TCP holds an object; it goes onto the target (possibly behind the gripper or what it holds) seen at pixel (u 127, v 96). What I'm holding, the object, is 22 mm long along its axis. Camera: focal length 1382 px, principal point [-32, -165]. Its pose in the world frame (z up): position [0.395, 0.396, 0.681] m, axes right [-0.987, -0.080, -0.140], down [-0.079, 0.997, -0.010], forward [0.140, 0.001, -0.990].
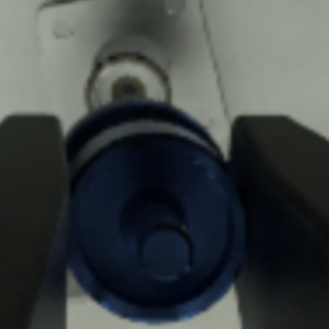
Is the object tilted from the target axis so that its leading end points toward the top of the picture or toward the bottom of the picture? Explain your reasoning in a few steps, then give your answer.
Leading end at [137, 187]
20 mm back along its center line: [162, 245]
If it were straight, that would be at [131, 260]
The difference has a component of 16.0 px toward the top of the picture
At about 15.06 px/mm, that's 16.0 / 15.06 = 1.1 mm
Its rear end leans asin(1.1 / 20) = 3° that way, so its leading end points toward the bottom of the picture
So: Down

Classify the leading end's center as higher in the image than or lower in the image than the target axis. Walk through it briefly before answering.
Leading end at [137, 187], target at [127, 96]
Gap along the axis ≈ 21.7 mm
Pushed straight on, it lands at [141, 133]
Its miss has a component of 35.8 px toward the bottom of the picture
Scale that way ≈ 10.37 px/mm
Offset = 35.8 / 10.37 = 3.5 mm
So: Lower

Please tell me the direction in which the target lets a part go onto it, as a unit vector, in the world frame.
[0.00, 0.00, -1.00]

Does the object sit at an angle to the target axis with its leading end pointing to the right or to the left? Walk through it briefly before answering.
Leading end at [137, 187]
20 mm back along its center line: [162, 245]
If it were straight, that would be at [131, 260]
The difference has a component of 30.9 px to the right
At about 15.16 px/mm, that's 30.9 / 15.16 = 2.0 mm
Its rear end leans asin(2.0 / 20) = 6° that way, so its leading end points to the left
So: Left

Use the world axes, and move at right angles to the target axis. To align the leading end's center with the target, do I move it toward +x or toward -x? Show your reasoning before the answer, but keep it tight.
Move to the right ≈ -1.3 mm, along [-1.00, -0.08, 0.00]
Move toward the bottom of the picture ≈ -3.5 mm, along [-0.08, 1.00, 0.00]
x: -1.3 × -1.0 + -3.5 × -0.08 = 1.6 mm
So: +x

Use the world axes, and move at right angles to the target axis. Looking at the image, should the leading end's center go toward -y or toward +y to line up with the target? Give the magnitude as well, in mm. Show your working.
Move to the right ≈ -1.3 mm, along [-1.00, -0.08, 0.00]
Move toward the bottom of the picture ≈ -3.5 mm, along [-0.08, 1.00, 0.00]
y: -1.3 × -0.08 + -3.5 × 1.0 = -3.4 mm
So: -y, 3.4 mm

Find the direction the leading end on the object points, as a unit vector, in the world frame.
[0.10, 0.06, -0.99]

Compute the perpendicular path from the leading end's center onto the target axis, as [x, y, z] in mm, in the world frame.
[1.6, -3.3, 0.0]
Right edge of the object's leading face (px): [227, 188]
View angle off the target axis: 10°
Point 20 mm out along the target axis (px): [121, 139]
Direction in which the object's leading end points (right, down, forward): [0.04, 0.06, 1.00]
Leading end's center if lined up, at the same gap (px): [121, 144]
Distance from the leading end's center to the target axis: 3.7 mm
